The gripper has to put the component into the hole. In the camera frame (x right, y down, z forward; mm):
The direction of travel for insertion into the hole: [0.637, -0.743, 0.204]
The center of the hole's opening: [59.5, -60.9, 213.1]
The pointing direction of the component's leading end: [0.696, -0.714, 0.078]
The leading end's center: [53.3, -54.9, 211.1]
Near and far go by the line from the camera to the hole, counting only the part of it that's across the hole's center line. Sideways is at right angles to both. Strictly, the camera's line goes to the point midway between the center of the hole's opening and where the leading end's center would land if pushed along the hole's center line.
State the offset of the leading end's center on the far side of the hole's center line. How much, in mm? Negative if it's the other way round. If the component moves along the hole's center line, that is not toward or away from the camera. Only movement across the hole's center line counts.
0
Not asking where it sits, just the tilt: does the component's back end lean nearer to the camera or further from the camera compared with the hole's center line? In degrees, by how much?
7.2° further
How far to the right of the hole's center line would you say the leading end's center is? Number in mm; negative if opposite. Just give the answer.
-1
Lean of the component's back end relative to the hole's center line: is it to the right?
No
